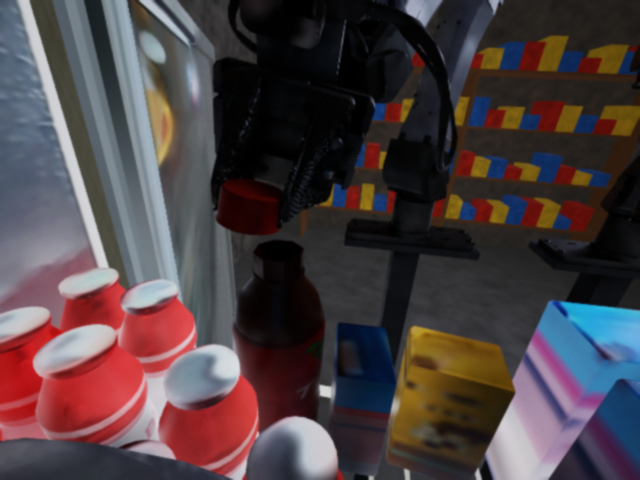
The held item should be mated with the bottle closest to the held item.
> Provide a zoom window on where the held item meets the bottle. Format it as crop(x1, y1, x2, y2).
crop(140, 140, 320, 320)
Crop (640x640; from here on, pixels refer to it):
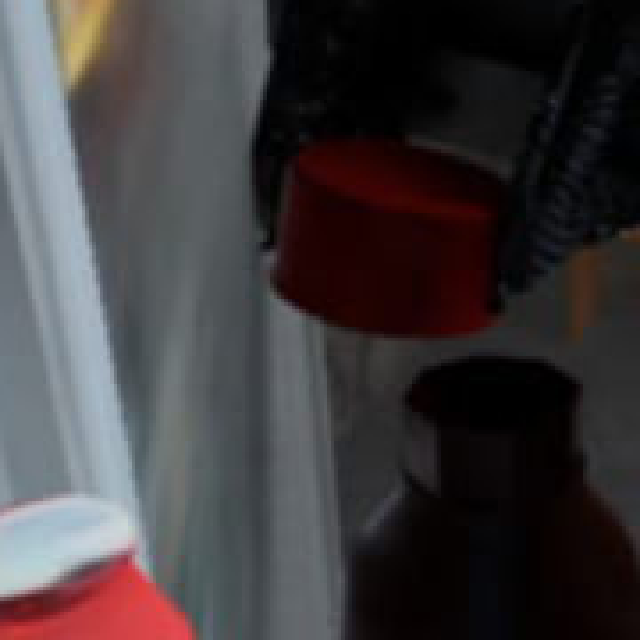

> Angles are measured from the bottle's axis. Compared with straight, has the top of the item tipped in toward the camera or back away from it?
It has tipped 2 degrees in toward the camera.

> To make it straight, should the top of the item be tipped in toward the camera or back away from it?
It should be tipped 2 degrees back away from the camera.

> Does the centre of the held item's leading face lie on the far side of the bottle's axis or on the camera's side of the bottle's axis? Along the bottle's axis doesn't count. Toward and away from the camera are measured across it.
far side

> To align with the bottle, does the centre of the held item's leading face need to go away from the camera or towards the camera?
towards

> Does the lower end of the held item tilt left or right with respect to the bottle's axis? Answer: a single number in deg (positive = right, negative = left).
-10

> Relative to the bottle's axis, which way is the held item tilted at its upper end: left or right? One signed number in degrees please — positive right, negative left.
10

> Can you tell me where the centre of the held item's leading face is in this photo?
(389, 286)

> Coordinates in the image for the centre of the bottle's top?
(494, 392)

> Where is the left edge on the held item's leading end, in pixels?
(268, 268)

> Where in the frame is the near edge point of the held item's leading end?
(384, 336)

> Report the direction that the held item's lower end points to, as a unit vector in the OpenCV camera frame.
[-0.24, 0.88, 0.41]

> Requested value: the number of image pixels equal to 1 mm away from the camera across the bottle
3.3

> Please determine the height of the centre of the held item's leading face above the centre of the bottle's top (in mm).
13.5

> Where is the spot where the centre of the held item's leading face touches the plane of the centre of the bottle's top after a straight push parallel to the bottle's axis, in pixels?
(394, 376)
